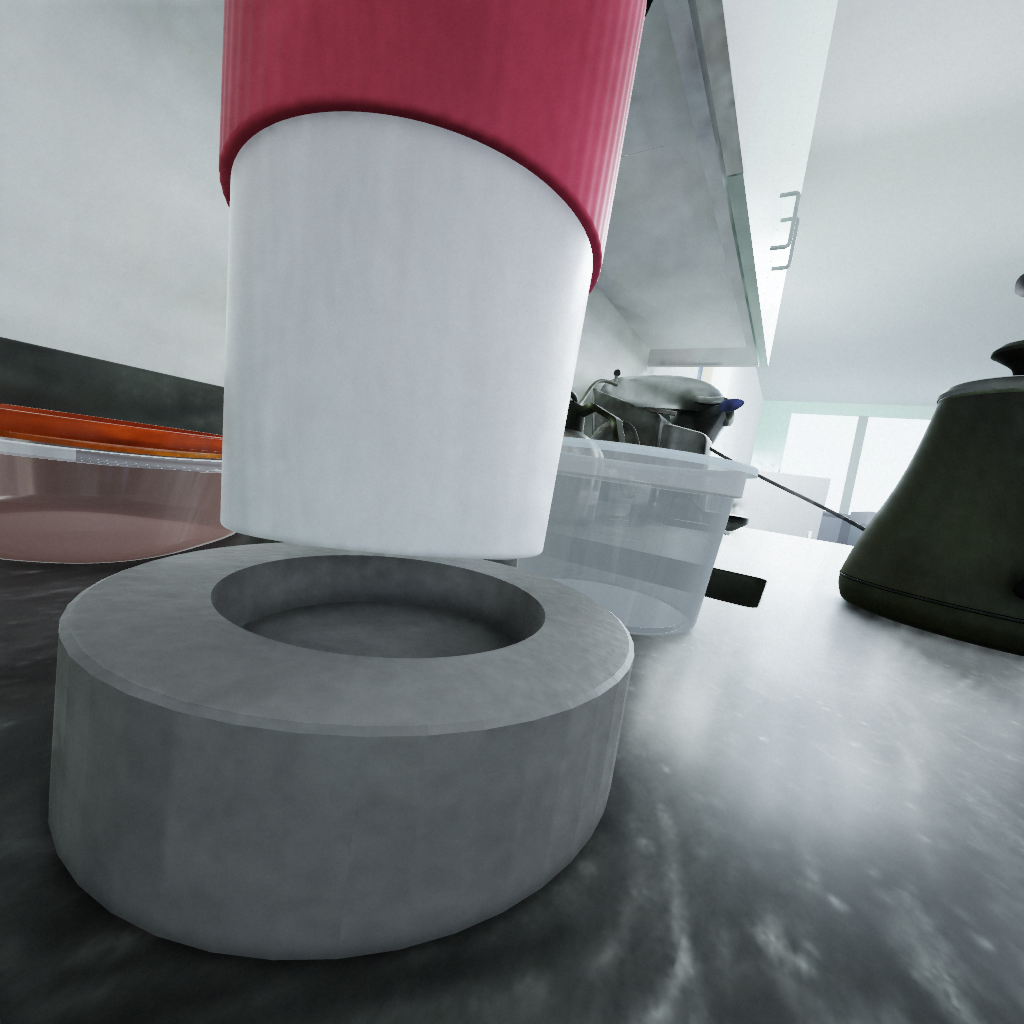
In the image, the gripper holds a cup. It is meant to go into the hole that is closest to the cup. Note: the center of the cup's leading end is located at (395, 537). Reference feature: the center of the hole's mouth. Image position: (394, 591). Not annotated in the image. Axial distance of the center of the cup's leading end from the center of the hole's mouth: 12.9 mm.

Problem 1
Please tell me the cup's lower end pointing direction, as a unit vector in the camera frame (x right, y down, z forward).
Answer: [-0.11, 0.99, 0.00]
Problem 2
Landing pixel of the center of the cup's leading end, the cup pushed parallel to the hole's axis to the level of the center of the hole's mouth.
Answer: (388, 592)
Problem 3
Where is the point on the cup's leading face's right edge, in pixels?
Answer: (536, 550)
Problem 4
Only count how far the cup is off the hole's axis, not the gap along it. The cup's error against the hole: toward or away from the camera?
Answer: Toward
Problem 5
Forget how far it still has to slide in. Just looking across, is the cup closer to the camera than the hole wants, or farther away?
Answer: closer
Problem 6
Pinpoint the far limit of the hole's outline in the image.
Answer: (397, 557)
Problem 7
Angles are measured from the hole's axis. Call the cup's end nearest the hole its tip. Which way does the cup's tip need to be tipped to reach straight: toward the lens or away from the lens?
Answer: Away from the lens, by 5.5°.
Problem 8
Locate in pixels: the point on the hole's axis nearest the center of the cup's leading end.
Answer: (401, 537)
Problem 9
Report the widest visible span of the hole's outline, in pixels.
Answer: 334 px
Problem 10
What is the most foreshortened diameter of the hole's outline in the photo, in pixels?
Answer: 101 px
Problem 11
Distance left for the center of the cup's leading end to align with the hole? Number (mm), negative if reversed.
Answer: -1
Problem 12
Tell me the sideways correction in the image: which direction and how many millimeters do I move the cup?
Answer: Right, 1 mm
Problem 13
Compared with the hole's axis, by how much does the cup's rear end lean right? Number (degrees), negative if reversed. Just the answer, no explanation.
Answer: -0.9
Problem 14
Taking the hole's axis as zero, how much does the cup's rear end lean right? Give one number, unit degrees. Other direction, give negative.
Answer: -0.9
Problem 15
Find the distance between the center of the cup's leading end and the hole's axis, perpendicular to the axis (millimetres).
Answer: 2 mm
